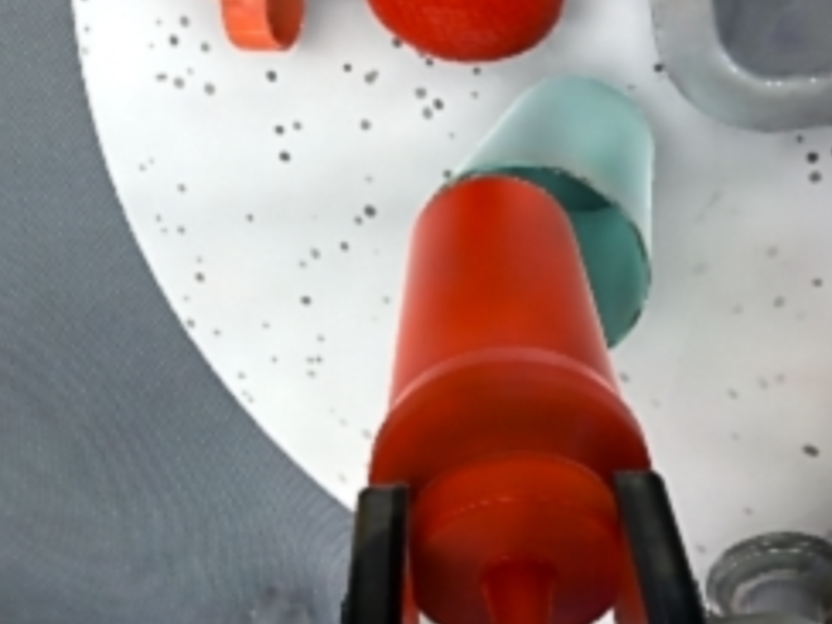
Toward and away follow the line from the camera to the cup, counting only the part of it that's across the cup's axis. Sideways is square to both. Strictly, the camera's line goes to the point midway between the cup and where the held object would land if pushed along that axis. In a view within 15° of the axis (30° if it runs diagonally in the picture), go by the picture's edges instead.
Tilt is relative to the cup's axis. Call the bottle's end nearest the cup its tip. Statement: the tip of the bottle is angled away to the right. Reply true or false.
false
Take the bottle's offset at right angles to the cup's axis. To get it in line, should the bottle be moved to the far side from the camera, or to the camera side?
To the far side from the camera, 7 mm.
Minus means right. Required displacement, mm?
-8 mm
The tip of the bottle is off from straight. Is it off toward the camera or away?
away
